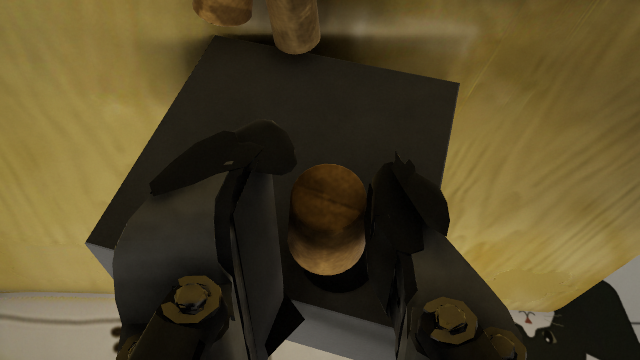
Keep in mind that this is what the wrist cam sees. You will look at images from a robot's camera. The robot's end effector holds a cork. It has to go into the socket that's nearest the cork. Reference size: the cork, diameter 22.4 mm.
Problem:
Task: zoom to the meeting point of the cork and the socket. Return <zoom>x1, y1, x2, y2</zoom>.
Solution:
<zoom>230, 130, 420, 320</zoom>
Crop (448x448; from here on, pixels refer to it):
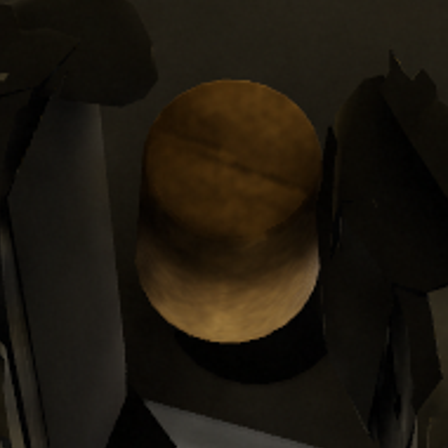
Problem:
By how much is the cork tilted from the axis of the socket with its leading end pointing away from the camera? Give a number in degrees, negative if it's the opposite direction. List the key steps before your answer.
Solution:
Leading end at (227, 253)
30 mm back along its center line: (232, 159)
If it were straight, that would be at (231, 110)
The difference has a component of 45.2 px toward the camera
At about 8.22 px/mm, that's 45.2 / 8.22 = 5.5 mm
Its back end leans asin(5.5 / 30) = 11° that way, so its leading end points away from the camera
Final answer: 11
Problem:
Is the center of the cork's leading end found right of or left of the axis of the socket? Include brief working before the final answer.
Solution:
Leading end at (227, 253), socket at (255, 299)
Gap along the axis ≈ 12.5 mm
Pushed straight in, it lands at (226, 299)
Its miss has a component of 28.3 px left
Scale that way ≈ 7.65 px/mm
Offset = 28.3 / 7.65 = 3.7 mm
Final answer: Left
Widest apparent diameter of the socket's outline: 180 px
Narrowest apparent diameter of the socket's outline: 162 px
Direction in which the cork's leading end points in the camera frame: [0.00, 0.41, 0.91]
